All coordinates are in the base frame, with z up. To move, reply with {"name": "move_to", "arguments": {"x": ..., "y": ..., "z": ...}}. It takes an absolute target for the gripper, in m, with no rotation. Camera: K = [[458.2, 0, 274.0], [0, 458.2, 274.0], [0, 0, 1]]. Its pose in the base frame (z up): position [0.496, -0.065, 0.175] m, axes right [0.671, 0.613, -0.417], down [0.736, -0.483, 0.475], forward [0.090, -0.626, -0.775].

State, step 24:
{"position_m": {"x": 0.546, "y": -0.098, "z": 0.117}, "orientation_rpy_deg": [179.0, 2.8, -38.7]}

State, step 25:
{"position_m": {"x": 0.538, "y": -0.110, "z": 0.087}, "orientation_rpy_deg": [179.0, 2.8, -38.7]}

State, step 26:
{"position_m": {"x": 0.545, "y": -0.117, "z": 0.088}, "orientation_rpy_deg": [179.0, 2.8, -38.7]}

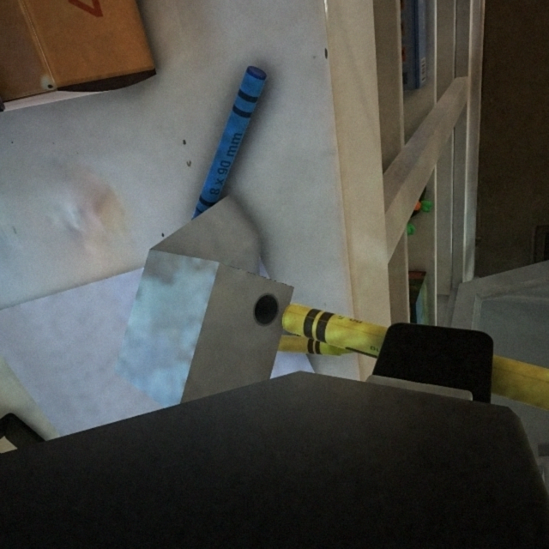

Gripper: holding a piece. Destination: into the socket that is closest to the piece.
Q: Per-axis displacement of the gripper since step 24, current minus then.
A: {"x": -0.001, "y": -0.019, "z": -0.029}
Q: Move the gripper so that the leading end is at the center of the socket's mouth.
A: {"name": "move_to", "arguments": {"x": 0.541, "y": -0.130, "z": 0.079}}
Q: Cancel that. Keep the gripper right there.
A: {"name": "move_to", "arguments": {"x": 0.545, "y": -0.117, "z": 0.088}}
